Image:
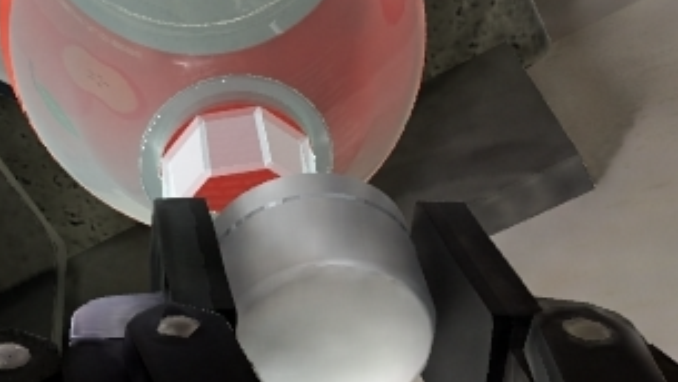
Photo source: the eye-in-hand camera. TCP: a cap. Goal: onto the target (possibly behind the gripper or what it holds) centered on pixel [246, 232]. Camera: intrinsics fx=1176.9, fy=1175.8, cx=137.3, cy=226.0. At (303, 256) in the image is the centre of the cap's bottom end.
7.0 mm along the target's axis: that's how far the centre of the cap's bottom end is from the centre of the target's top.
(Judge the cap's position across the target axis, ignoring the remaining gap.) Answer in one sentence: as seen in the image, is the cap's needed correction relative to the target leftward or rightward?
Its needed correction is leftward.

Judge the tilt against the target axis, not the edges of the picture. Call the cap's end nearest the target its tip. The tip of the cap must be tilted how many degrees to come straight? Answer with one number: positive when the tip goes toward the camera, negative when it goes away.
-5°

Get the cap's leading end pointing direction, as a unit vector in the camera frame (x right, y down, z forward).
[-0.04, -0.62, 0.78]

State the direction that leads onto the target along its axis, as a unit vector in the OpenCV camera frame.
[-0.01, -0.55, 0.83]

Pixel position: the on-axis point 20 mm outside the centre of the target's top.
(258, 312)

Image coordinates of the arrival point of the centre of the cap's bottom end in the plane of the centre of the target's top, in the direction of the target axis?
(297, 229)

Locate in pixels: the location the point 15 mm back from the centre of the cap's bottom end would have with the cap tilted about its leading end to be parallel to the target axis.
(317, 319)
